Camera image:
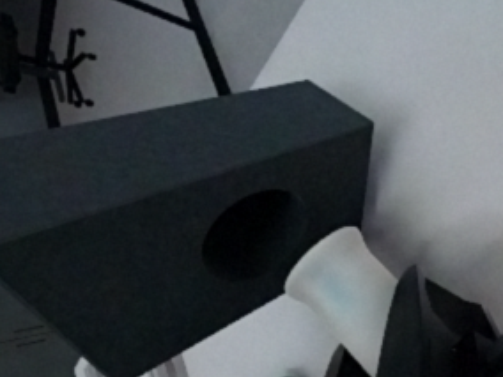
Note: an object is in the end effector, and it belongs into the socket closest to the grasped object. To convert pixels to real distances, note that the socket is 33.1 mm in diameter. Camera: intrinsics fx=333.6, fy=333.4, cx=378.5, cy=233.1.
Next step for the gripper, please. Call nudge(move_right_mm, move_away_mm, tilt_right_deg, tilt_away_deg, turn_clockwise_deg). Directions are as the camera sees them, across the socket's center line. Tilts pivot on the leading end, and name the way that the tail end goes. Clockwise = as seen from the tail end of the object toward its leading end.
nudge(-9.3, -12.1, 0, -13, 0)
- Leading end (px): (322, 259)
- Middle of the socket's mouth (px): (260, 238)
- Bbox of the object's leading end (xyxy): [283, 225, 357, 293]
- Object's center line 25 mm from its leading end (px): (377, 318)
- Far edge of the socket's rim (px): (284, 260)
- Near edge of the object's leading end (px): (312, 245)
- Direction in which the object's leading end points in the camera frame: [-0.69, -0.68, 0.25]
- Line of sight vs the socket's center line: 49°

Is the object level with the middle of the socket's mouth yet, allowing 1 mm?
No
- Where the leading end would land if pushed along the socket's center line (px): (300, 236)
